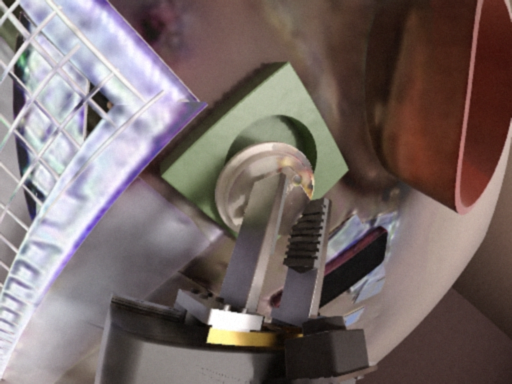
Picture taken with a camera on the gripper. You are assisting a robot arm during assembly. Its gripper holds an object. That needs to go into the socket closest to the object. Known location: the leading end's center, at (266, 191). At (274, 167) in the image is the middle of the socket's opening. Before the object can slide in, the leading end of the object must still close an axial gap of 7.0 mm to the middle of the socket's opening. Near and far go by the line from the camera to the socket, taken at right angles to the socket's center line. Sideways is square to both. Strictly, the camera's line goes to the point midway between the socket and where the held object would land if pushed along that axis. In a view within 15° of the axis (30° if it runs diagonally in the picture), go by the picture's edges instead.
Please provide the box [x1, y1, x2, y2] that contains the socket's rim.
[223, 115, 317, 213]

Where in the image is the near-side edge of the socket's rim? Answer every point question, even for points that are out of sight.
(238, 134)

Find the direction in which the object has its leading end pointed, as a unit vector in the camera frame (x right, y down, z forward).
[-0.31, -0.42, 0.85]

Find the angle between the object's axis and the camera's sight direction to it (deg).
33

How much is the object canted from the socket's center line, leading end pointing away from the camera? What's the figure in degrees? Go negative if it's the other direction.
+5

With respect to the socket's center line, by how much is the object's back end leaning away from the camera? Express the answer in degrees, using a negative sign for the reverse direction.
-5
